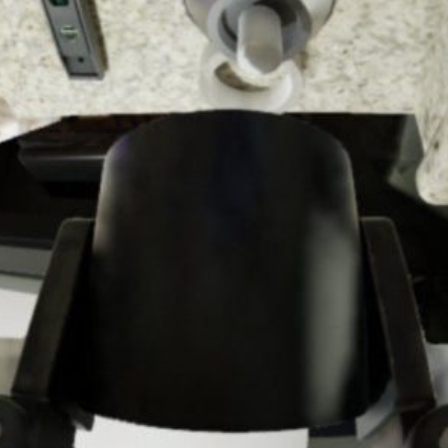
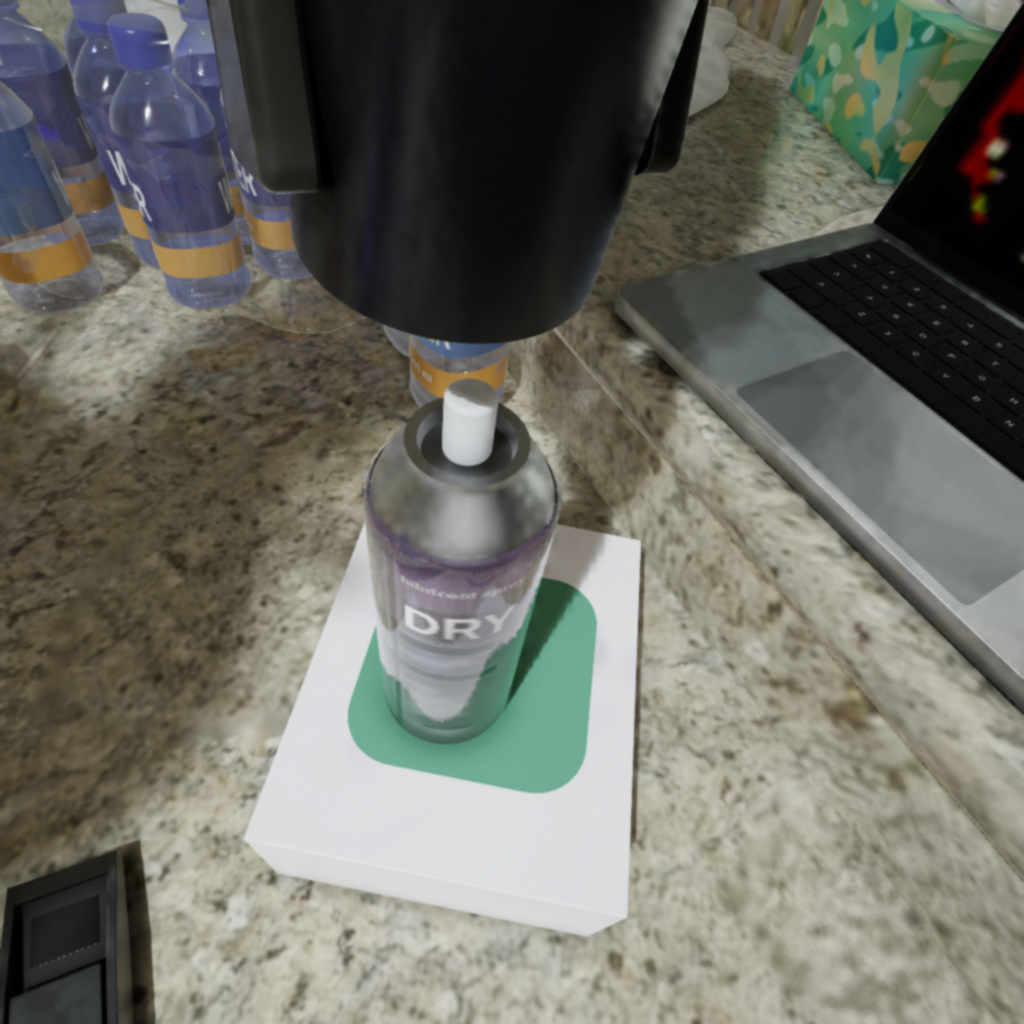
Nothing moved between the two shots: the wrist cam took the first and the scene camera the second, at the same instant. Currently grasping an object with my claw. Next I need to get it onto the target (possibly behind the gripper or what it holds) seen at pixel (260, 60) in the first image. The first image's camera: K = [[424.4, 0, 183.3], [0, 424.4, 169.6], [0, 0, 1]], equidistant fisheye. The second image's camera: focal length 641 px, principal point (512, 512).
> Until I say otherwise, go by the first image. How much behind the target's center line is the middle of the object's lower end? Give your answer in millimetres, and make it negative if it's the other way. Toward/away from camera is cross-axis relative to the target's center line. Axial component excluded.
0
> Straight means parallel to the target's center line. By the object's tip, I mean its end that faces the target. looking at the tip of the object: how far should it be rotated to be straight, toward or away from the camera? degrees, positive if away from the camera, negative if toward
+6°
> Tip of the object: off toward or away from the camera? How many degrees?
Toward, 6°
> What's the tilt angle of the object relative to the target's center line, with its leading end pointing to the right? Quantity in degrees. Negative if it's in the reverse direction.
-4
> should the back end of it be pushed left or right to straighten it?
left
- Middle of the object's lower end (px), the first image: (227, 179)
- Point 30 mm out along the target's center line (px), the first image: (259, 154)
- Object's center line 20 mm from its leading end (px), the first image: (226, 273)
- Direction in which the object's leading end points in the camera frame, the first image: [0.04, -0.89, 0.46]
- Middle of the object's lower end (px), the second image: (449, 240)
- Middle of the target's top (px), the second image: (471, 393)
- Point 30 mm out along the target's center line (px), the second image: (482, 268)
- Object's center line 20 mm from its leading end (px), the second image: (468, 117)
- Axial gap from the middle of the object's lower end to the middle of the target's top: 37 mm
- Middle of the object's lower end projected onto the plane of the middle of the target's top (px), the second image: (443, 400)
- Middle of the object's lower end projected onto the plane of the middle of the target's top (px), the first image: (234, 61)
